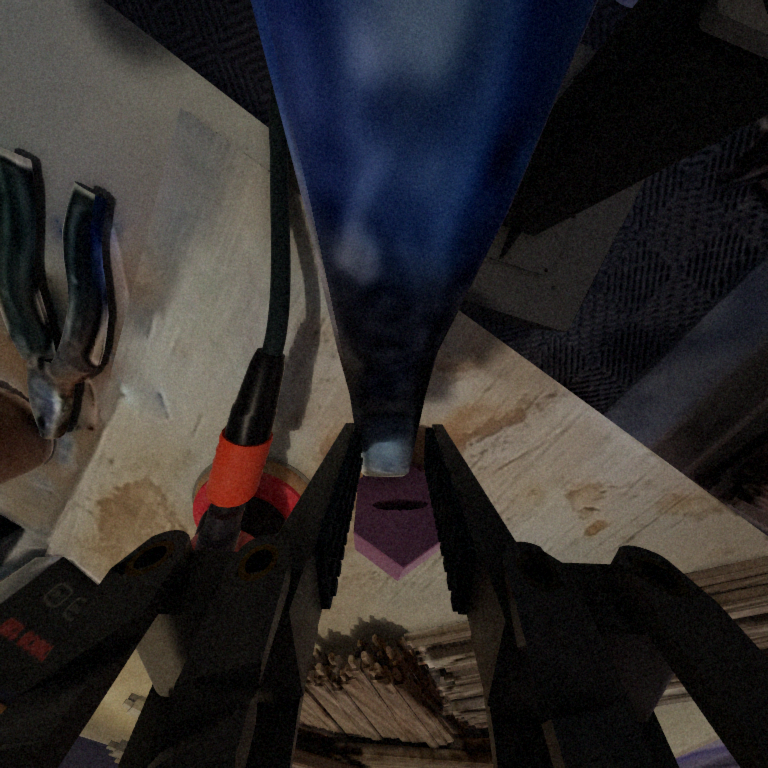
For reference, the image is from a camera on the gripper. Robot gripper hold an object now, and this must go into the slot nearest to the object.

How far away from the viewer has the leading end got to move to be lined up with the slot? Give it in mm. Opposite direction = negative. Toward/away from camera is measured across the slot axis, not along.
-10.4
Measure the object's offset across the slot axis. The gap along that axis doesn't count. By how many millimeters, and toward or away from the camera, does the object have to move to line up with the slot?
10.4 mm toward the camera.
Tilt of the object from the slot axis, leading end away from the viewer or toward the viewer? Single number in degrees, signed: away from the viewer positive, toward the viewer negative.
9
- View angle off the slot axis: 22 deg
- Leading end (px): [384, 475]
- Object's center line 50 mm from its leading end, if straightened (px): [390, 421]
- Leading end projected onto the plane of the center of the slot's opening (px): [383, 483]
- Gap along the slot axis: 9.0 mm
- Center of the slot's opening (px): [400, 504]
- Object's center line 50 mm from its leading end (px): [389, 436]
